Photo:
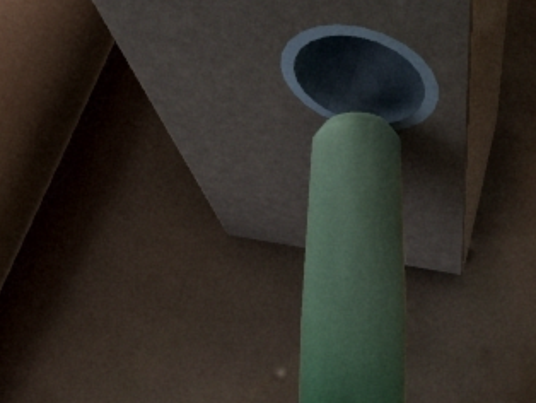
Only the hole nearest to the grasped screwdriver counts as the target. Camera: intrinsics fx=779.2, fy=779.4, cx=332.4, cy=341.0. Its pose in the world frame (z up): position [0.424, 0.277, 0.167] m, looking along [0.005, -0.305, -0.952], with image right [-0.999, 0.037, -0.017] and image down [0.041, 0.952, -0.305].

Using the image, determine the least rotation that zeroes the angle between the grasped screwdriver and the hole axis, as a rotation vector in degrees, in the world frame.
[7, -2, -13]
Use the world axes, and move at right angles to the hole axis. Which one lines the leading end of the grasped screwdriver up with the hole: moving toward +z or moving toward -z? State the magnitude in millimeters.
8.8 mm +z
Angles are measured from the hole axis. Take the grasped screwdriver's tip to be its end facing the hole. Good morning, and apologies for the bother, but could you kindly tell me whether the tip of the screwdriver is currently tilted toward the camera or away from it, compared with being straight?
Toward
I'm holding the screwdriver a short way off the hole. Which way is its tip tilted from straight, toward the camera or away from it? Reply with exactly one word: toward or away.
toward
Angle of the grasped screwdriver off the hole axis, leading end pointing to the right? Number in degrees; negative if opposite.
-13.7
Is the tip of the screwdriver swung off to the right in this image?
No.
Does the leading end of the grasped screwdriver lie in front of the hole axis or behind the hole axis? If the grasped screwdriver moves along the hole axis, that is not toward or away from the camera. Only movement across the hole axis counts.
behind
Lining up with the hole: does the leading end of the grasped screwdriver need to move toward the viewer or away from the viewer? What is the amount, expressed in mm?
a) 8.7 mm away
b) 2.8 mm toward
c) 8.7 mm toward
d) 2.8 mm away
c
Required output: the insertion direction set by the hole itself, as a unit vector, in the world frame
[-0.28, -0.96, 0.00]
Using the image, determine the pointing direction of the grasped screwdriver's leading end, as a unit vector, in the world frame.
[-0.06, -0.99, 0.12]
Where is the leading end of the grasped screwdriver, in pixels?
(356, 121)
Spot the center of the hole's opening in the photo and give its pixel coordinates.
(358, 82)
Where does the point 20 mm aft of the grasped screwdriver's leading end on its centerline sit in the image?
(354, 241)
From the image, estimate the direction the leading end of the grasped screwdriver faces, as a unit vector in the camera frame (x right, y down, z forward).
[0.02, -0.98, 0.18]
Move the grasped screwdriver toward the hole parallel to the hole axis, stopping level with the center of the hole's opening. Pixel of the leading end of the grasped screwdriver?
(358, 117)
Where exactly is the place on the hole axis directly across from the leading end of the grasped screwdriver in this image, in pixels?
(357, 87)
